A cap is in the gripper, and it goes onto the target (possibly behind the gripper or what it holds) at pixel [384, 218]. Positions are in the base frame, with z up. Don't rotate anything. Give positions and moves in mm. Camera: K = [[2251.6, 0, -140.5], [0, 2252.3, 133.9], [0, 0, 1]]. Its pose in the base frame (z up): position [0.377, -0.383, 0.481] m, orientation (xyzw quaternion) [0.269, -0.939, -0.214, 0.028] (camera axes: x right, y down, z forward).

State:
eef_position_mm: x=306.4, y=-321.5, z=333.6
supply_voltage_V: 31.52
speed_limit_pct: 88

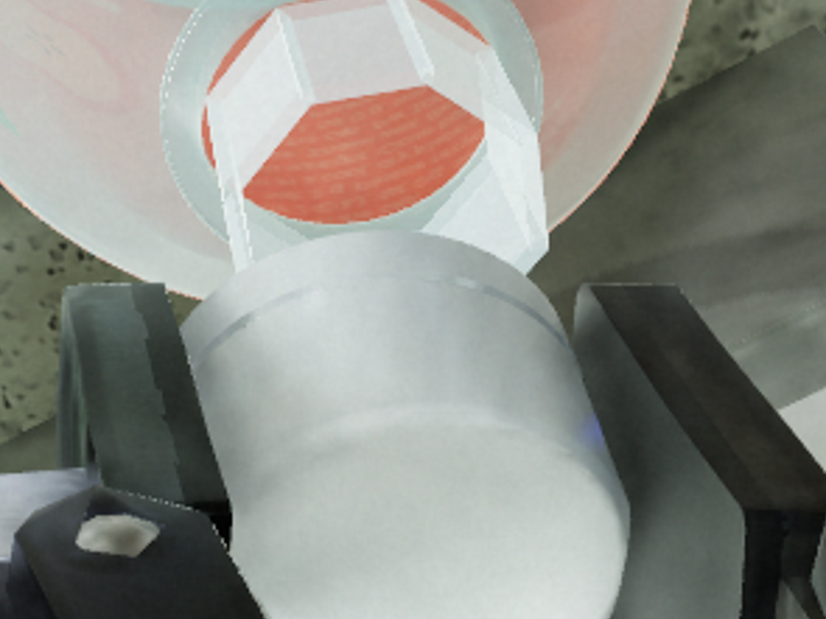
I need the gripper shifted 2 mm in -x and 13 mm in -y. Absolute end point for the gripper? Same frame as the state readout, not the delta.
x=304.4, y=-334.5, z=333.6
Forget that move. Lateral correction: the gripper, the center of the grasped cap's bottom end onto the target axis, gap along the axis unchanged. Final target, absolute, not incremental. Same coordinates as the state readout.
x=309.3, y=-330.9, z=333.6
